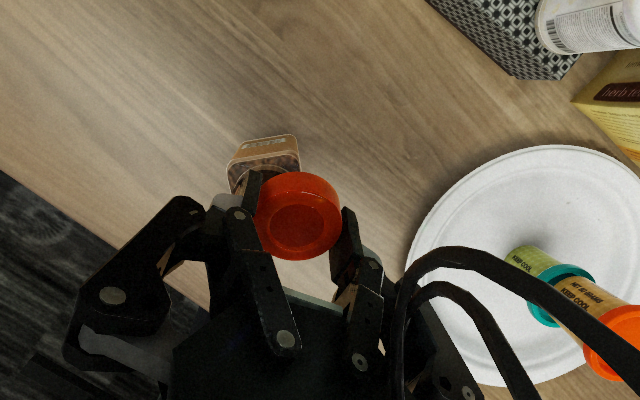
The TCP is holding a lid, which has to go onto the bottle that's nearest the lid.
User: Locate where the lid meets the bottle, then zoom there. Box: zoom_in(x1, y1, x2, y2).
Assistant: zoom_in(200, 120, 450, 370)
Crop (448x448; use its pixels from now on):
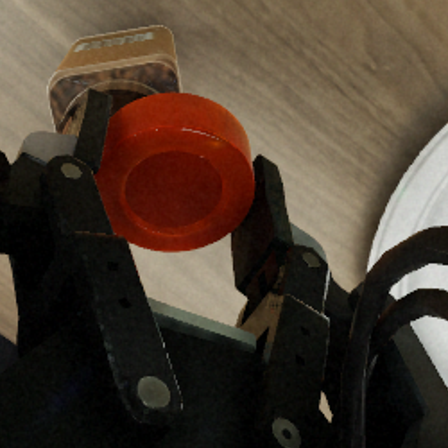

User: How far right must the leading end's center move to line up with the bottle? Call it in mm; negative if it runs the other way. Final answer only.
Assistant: -15.8

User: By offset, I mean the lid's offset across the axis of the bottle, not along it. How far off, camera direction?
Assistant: 1.3 mm too close to the camera.

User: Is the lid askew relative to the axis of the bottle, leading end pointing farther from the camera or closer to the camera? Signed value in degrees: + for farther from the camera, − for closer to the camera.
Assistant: -18

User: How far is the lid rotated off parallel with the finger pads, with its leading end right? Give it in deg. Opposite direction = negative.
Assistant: 0
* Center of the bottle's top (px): (118, 150)
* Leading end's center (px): (173, 158)
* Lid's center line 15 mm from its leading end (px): (173, 191)
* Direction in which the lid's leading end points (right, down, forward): [-0.06, -0.57, 0.82]
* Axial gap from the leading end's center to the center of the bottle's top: 9.0 mm
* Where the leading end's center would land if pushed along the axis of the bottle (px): (172, 149)
